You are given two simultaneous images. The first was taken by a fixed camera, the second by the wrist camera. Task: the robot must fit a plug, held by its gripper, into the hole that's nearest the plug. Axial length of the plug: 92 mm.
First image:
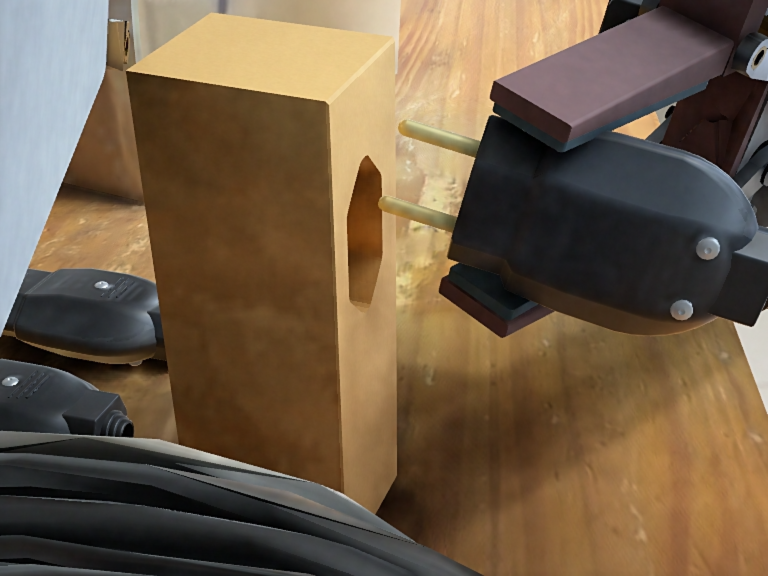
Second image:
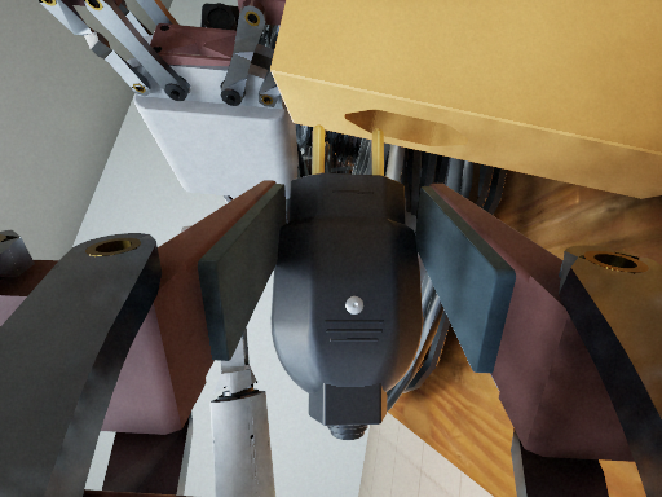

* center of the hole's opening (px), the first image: (365, 237)
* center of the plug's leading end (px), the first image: (388, 163)
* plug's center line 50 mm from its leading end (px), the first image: (603, 230)
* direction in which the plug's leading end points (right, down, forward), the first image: [-0.95, -0.30, 0.07]
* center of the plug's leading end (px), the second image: (348, 127)
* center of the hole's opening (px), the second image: (405, 129)
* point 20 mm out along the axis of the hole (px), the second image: (391, 189)
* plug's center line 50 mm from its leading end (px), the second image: (347, 285)
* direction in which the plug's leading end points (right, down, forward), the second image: [0.01, -0.99, 0.13]
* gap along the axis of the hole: 4.6 mm
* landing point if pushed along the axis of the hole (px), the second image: (351, 113)
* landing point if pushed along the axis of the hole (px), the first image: (369, 160)

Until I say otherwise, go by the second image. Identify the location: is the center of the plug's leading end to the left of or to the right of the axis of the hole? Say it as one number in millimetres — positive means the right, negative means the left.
-18.2

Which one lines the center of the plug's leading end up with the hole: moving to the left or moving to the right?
right

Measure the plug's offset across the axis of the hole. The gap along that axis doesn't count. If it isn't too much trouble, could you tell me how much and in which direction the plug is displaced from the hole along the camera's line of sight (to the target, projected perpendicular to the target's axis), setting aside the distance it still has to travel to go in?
3.6 mm toward the camera

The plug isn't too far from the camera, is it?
No, it isn't.

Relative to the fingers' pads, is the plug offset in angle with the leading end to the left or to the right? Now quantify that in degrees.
left, 1°

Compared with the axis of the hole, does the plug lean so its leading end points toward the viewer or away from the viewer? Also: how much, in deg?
away, 8°

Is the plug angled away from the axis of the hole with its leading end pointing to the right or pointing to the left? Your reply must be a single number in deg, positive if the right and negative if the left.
-13

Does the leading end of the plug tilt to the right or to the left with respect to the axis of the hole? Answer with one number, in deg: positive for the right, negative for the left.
-13

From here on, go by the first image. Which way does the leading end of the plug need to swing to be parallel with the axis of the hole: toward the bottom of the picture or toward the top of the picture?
down

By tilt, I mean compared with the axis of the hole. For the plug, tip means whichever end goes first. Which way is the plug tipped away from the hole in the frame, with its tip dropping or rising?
rising
